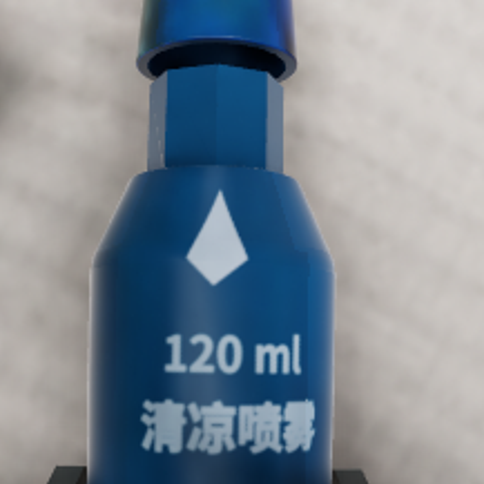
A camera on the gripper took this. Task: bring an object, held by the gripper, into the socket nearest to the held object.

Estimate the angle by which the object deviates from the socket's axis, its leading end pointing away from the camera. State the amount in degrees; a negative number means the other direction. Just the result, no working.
-1
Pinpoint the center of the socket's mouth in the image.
(216, 67)
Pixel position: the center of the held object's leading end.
(216, 85)
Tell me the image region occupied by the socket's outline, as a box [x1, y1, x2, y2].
[148, 42, 285, 88]
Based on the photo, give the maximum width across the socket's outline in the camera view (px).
137 px
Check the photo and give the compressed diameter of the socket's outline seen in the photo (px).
46 px
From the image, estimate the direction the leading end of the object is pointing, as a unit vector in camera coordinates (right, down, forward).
[0.02, -1.00, -0.01]
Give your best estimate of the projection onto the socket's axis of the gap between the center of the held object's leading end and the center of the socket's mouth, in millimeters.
4.1 mm
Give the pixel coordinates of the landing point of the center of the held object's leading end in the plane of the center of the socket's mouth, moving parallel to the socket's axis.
(217, 64)
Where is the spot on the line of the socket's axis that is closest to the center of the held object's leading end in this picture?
(216, 88)
